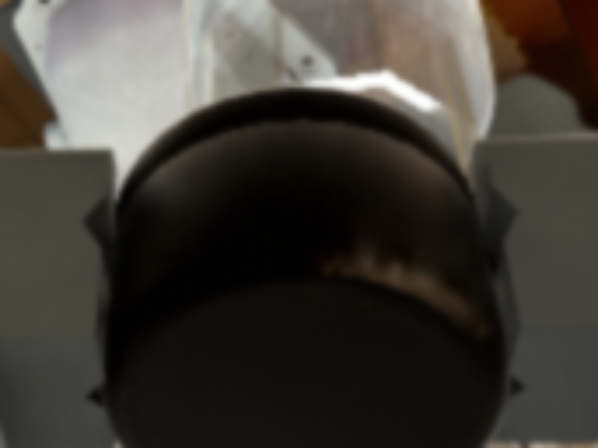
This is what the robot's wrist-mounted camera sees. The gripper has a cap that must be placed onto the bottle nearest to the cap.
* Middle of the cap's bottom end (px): (293, 228)
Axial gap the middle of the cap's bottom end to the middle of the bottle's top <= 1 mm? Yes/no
No
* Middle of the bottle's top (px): (349, 188)
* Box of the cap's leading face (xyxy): [114, 84, 473, 354]
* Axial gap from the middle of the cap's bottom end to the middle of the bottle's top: 5 mm
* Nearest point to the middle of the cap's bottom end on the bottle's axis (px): (353, 224)
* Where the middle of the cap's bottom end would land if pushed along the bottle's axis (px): (291, 191)
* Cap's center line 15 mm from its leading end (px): (304, 376)
